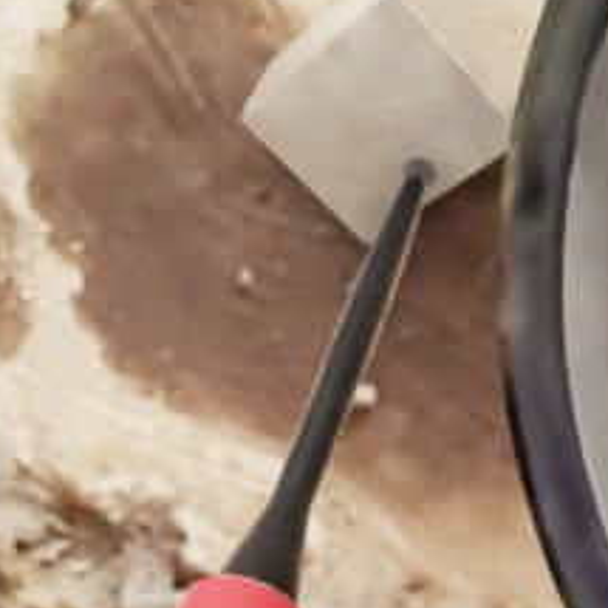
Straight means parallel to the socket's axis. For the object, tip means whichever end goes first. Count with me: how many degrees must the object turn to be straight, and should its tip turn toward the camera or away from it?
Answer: 2 degrees, toward the camera.
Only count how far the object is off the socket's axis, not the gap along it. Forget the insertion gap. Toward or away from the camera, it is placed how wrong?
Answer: Too far away from the camera
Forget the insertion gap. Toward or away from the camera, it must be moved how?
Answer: Toward the camera
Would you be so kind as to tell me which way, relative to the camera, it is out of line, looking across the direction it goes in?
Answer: Away from the camera
